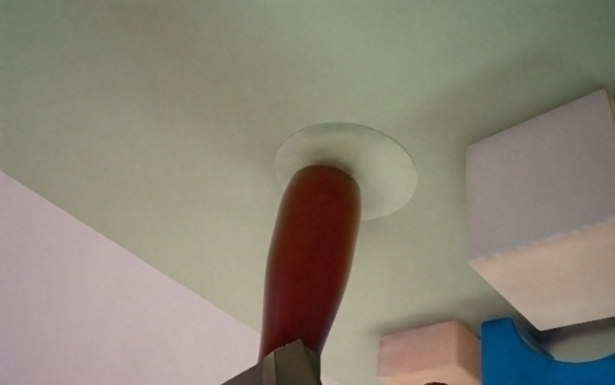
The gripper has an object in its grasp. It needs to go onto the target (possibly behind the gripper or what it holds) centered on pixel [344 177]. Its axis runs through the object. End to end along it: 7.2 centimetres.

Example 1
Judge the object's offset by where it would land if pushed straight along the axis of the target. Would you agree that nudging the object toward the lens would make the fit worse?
No

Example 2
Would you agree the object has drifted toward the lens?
No

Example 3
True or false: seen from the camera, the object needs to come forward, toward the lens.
True

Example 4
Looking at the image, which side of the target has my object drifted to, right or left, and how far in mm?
Left, 4.0 mm
